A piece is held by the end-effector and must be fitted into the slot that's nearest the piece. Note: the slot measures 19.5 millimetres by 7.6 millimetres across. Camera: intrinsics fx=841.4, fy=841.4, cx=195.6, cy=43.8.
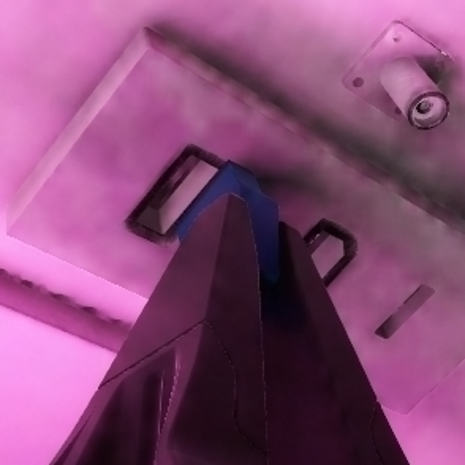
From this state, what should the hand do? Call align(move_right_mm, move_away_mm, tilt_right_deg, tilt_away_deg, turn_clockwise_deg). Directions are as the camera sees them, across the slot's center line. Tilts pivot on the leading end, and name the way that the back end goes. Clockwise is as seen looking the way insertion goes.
align(-7.1, -2.2, -1, 1, 1)
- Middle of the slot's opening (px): [176, 196]
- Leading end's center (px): [214, 199]
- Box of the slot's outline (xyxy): [133, 153, 220, 237]
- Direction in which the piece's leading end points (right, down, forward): [-0.17, -0.42, 0.89]
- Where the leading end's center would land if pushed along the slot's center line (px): [213, 196]
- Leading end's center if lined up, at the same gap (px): [177, 200]
